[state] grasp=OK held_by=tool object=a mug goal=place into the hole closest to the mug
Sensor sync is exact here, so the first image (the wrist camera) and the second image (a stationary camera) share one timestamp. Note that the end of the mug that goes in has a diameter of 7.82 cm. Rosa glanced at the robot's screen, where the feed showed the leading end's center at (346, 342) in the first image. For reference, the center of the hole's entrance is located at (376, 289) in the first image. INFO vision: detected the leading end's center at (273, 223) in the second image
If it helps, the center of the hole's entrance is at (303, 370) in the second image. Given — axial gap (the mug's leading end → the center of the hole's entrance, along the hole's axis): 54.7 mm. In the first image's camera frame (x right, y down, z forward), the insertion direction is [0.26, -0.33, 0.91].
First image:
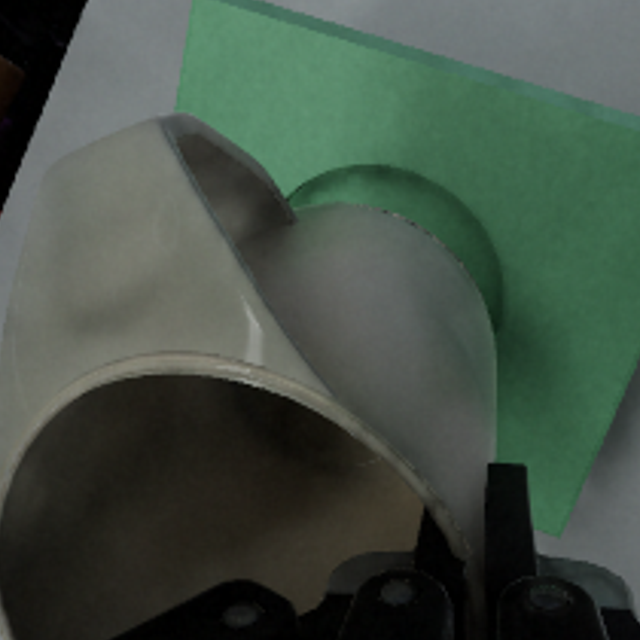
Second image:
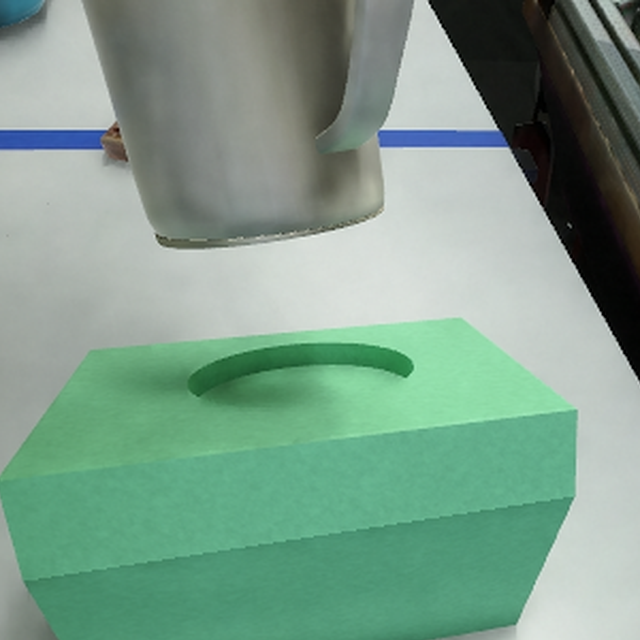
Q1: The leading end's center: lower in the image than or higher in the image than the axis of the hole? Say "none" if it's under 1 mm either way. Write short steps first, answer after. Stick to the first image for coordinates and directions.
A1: Leading end at (346, 342), hole at (376, 289)
Gap along the axis ≈ 54.7 mm
Pushed straight in, it lands at (395, 275)
Its miss has a component of 15.9 px up in the image
Scale that way ≈ 2.89 px/mm
Offset = 15.9 / 2.89 = 5.5 mm
Answer: Higher
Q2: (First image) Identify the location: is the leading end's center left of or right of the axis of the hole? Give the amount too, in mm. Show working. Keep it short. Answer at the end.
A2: Leading end at (346, 342), hole at (376, 289)
Gap along the axis ≈ 54.7 mm
Pushed straight in, it lands at (395, 275)
Its miss has a component of 19.5 px right
Scale that way ≈ 2.99 px/mm
Offset = 19.5 / 2.99 = 6.5 mm
Answer: 6.5 mm right
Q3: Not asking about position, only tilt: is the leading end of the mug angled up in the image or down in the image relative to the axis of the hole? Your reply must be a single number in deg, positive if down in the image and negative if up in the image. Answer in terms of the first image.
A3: 1
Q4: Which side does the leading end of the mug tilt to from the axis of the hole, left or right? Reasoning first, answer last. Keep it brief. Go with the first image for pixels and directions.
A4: Leading end at (346, 342)
50 mm back along its center line: (300, 436)
If it were straight, that would be at (276, 436)
The difference has a component of 23.8 px right
At about 4.56 px/mm, that's 23.8 / 4.56 = 5.2 mm
Its tail end leans asin(5.2 / 50) = 6° that way, so its leading end points left
Answer: Left
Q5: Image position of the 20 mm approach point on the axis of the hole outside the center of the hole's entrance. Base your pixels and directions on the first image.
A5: (359, 311)
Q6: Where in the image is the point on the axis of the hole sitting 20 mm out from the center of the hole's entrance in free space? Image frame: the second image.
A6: (297, 318)
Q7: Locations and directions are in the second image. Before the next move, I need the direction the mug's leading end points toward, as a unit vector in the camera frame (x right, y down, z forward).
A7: [0.11, 0.90, 0.42]
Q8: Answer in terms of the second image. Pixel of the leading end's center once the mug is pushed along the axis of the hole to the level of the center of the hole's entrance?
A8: (291, 377)
